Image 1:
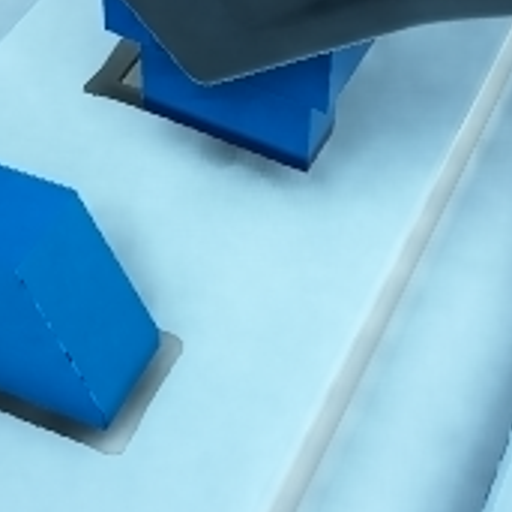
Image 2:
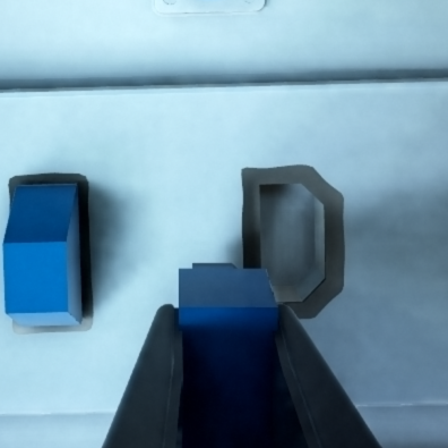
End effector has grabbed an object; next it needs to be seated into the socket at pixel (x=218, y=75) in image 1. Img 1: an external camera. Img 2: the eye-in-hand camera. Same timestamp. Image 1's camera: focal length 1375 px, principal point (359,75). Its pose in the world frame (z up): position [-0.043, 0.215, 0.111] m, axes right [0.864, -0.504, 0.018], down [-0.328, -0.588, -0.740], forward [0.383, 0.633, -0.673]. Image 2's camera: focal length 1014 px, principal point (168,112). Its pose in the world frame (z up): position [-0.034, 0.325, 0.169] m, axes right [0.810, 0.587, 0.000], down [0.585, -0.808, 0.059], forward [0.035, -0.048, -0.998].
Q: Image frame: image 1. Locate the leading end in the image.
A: (243,113)
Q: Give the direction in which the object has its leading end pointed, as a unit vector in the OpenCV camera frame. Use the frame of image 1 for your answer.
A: [-0.08, 0.71, 0.70]
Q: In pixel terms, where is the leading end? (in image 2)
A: (218,318)
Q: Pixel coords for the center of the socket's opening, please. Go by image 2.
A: (292,243)
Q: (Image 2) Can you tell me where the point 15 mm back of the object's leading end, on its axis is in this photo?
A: (223,356)
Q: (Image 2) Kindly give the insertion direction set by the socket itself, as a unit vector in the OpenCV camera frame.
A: [0.00, -0.06, 1.00]
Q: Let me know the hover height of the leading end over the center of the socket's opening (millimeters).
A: 8.5
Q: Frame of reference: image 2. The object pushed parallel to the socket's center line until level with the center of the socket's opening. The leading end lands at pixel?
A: (216,303)
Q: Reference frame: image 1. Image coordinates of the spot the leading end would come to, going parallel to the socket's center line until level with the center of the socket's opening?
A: (246,178)
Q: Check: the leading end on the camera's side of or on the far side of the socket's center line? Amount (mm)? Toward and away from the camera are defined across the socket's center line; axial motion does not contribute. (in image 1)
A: 14.8 mm to the camera's side
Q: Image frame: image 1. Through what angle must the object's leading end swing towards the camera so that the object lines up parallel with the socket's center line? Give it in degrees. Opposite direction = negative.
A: 3
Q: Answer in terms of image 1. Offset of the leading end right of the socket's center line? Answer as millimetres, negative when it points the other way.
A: 2.1
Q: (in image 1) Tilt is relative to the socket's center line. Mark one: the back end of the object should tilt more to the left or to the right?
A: left
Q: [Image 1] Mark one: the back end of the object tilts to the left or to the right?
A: right
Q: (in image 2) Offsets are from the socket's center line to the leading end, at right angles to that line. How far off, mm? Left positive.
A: 11.7 mm
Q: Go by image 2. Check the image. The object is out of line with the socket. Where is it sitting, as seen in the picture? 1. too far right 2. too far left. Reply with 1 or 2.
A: 2
